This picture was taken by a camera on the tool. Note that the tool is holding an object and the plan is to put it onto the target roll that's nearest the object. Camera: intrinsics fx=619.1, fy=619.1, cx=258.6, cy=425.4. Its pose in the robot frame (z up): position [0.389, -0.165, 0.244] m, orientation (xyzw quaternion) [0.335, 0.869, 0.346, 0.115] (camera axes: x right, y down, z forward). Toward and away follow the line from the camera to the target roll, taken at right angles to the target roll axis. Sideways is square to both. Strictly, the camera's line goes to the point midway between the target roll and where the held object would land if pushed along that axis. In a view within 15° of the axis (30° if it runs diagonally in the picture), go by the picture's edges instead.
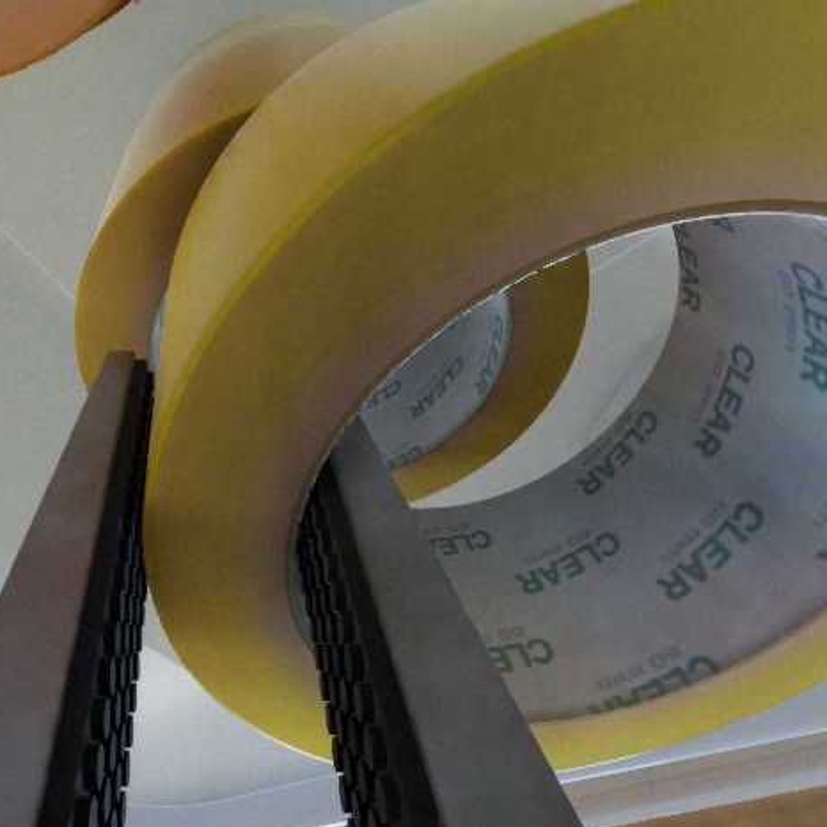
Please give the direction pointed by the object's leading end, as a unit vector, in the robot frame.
[0.14, 0.08, -0.99]
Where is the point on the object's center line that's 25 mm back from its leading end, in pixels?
(504, 400)
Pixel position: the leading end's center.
(456, 338)
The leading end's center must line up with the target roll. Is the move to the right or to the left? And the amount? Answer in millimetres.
28 mm left
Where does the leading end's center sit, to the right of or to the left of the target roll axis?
right
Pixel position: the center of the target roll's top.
(329, 365)
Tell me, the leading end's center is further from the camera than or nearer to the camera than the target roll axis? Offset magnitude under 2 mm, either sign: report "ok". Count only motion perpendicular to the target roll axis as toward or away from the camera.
nearer
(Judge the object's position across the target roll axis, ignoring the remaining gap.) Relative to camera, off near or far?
Near
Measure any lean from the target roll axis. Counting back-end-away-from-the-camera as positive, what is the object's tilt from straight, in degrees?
-7 degrees
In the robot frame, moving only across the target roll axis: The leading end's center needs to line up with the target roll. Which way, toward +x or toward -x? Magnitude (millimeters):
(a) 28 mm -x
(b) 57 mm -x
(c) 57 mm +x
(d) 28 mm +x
d
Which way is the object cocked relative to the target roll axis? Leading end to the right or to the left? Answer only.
left
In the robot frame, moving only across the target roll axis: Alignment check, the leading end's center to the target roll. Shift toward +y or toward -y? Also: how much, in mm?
5 mm -y
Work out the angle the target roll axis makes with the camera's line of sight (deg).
38
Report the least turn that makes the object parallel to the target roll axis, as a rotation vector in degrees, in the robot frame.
[-5, 8, 0]
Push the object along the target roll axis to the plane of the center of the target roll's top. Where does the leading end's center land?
(443, 310)
